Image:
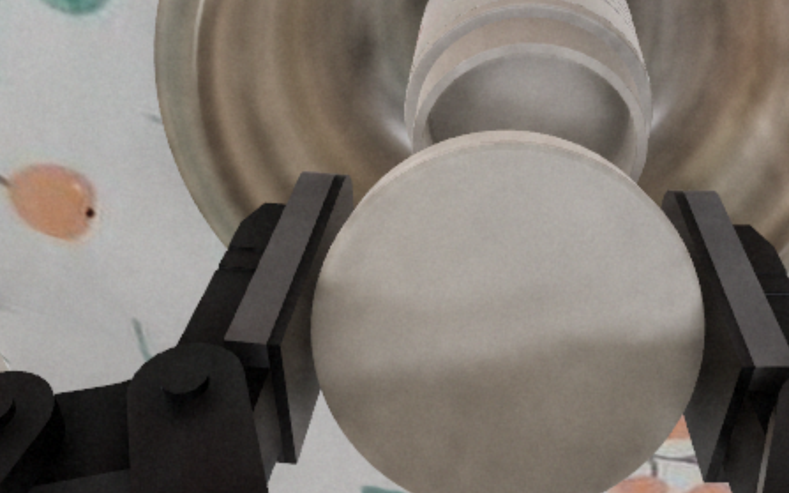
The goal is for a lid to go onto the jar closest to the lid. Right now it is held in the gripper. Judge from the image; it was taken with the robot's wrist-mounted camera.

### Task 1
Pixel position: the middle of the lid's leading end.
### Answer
(505,307)
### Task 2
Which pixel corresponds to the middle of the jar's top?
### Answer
(528,151)
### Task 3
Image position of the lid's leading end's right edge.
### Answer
(683,305)
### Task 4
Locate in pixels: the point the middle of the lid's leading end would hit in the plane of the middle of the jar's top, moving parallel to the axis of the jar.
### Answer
(507,154)
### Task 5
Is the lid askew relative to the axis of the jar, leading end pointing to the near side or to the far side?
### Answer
far side
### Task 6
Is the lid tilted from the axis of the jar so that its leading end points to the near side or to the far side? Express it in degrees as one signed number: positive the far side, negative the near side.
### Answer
24
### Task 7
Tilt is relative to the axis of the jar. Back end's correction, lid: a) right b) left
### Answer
b
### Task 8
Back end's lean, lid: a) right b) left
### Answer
a
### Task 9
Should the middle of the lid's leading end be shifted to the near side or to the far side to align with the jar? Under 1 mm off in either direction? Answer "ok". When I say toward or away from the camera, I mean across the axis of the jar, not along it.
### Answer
ok
